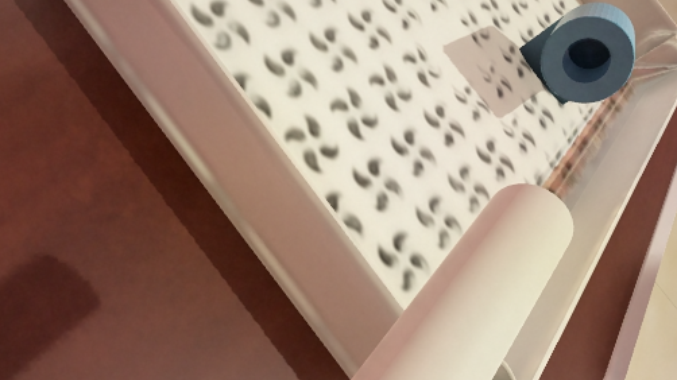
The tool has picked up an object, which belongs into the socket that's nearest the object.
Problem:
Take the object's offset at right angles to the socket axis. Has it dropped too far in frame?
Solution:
No

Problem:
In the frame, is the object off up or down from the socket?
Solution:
up

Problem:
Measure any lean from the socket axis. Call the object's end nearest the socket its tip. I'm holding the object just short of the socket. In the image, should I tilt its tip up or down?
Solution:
Down

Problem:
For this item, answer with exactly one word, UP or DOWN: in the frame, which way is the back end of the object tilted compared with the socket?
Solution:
DOWN

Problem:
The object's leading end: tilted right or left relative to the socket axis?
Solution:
right

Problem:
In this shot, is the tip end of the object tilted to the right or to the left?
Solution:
It's tilted to the right.
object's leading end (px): (529, 221)
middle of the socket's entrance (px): (586, 60)
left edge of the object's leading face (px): (487, 210)
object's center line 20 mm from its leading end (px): (487, 283)
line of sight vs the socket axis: 10 degrees
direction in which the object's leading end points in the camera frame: [0.56, -0.49, 0.67]

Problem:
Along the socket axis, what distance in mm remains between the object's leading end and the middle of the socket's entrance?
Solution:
Can't tell exactly from nearly end-on: about 171 to 202 mm. A look from the side would settle it.
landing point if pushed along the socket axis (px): (586, 52)
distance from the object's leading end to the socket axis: 3.1 mm
